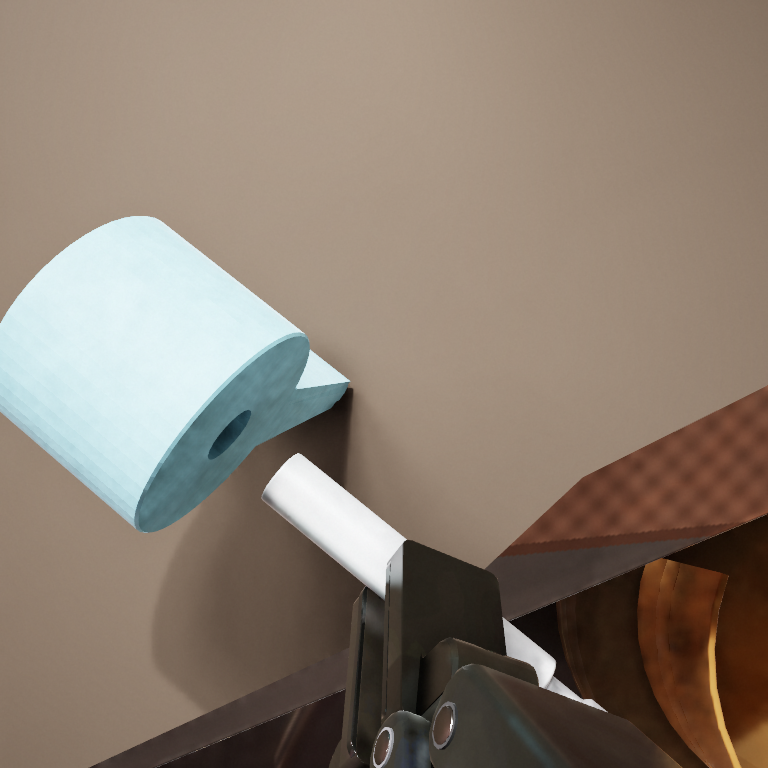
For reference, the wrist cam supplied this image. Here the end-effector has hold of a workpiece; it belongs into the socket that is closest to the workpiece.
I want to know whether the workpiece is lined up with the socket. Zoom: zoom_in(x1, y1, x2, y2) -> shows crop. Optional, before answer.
zoom_in(180, 360, 410, 590)
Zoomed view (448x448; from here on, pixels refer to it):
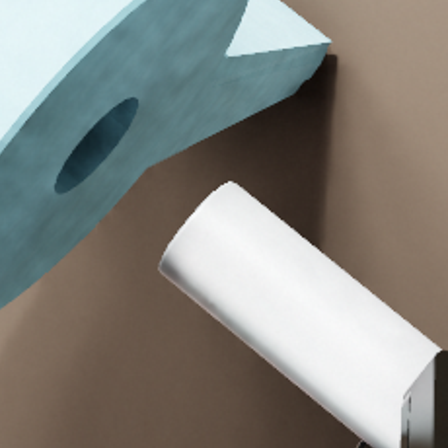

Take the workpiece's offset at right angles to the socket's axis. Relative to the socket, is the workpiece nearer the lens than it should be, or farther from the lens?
Farther

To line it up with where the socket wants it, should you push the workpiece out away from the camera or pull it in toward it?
Pull in

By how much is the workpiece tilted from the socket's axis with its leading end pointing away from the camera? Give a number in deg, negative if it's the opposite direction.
0

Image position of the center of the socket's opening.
(97, 145)

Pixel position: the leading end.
(194, 224)

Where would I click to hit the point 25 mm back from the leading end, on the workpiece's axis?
(379, 375)

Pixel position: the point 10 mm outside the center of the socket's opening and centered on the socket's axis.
(169, 205)

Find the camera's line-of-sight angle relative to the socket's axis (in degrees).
76 degrees

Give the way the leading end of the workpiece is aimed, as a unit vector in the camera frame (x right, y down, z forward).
[-0.78, -0.61, 0.14]

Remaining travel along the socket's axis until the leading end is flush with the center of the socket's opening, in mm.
12.8 mm

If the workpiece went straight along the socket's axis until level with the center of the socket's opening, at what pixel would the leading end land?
(103, 150)

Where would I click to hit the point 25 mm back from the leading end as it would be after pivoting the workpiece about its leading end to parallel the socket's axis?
(378, 376)
